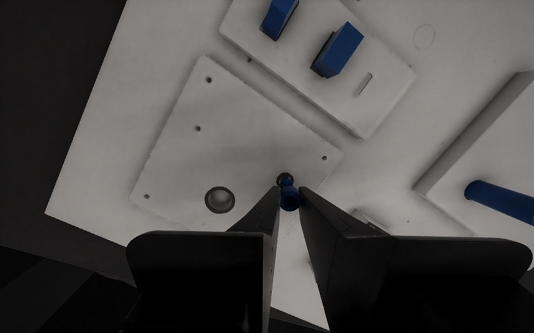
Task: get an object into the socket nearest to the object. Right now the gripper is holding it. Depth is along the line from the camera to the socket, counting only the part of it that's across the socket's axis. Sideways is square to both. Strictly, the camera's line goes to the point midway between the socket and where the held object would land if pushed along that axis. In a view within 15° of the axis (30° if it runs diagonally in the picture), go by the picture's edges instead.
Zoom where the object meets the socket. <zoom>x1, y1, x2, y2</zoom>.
<zoom>240, 130, 340, 230</zoom>
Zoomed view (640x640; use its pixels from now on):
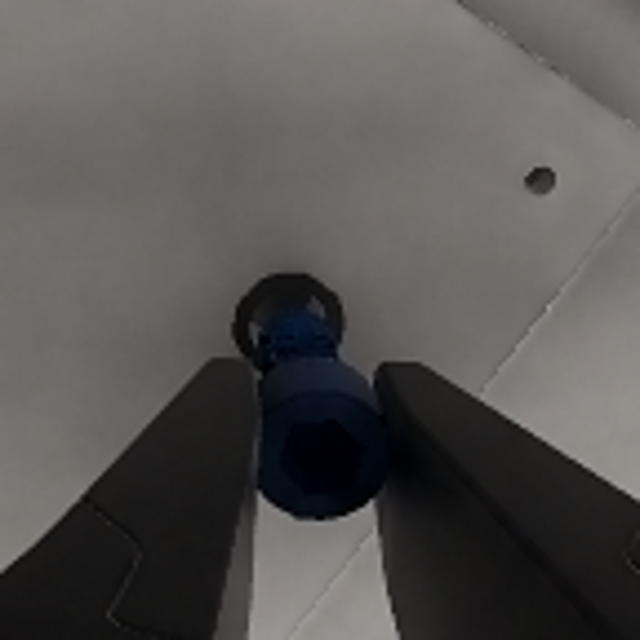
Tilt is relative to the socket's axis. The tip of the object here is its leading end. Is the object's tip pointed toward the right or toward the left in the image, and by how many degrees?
Toward the right, 4°
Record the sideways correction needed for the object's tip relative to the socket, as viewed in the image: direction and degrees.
Left, 4°
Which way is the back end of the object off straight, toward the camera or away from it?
Toward the camera, by 3°.
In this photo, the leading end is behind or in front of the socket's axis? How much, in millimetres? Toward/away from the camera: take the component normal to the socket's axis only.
0 mm
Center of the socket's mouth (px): [288, 326]
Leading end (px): [293, 339]
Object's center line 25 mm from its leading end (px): [316, 439]
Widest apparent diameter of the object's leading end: 74 px
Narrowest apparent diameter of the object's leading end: 68 px
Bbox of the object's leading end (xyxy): [257, 305, 330, 373]
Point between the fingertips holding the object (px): [296, 411]
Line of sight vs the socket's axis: 24 degrees
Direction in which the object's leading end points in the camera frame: [0.02, -0.27, 0.96]
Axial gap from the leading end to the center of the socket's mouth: 3 mm
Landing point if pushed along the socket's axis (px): [289, 329]
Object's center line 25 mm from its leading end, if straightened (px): [340, 445]
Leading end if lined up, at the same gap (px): [293, 336]
